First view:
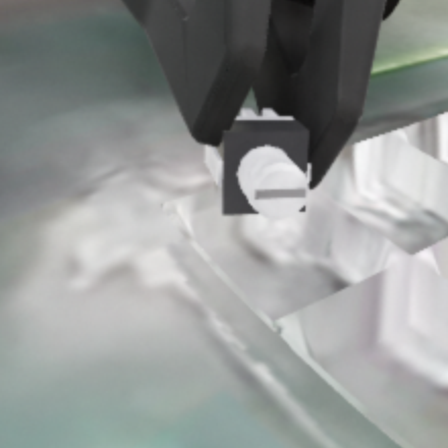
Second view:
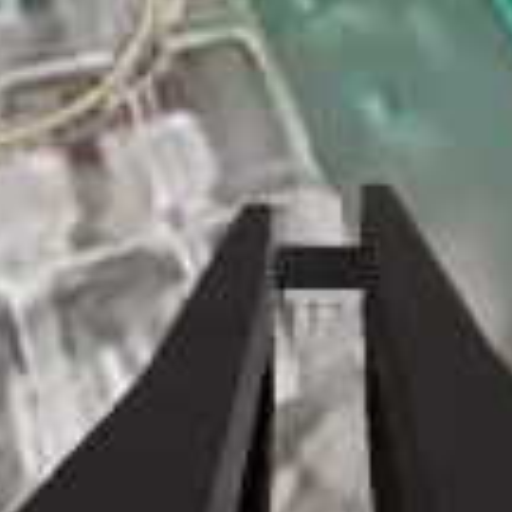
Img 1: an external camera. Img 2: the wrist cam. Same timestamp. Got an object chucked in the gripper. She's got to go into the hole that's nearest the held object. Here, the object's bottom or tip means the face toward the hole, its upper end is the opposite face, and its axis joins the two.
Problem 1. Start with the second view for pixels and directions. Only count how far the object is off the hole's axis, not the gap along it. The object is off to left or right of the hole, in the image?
Right
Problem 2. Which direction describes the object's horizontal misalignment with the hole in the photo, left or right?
Right
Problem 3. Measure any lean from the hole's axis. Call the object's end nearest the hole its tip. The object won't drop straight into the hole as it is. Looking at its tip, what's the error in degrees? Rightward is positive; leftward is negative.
+2.7°
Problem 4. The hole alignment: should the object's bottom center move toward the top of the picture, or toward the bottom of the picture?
Up
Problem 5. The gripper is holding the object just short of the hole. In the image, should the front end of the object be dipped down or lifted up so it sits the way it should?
down
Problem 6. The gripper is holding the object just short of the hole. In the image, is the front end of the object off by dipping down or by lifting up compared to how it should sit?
up
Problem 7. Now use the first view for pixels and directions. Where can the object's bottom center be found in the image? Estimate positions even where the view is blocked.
[259, 206]
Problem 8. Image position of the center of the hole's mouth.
[280, 233]
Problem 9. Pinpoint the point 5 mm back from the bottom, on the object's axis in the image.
[260, 164]
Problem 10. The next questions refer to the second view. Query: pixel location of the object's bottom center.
[305, 284]
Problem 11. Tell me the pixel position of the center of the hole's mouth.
[282, 274]
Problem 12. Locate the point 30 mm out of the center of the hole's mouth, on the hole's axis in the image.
[363, 154]
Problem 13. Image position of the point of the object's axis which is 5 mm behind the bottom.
[315, 275]
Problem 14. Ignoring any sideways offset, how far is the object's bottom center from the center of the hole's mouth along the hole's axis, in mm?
2.7 mm
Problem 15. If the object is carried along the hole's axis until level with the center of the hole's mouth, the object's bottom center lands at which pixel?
[299, 293]
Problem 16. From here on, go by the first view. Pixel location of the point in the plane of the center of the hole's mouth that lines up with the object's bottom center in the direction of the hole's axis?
[259, 225]
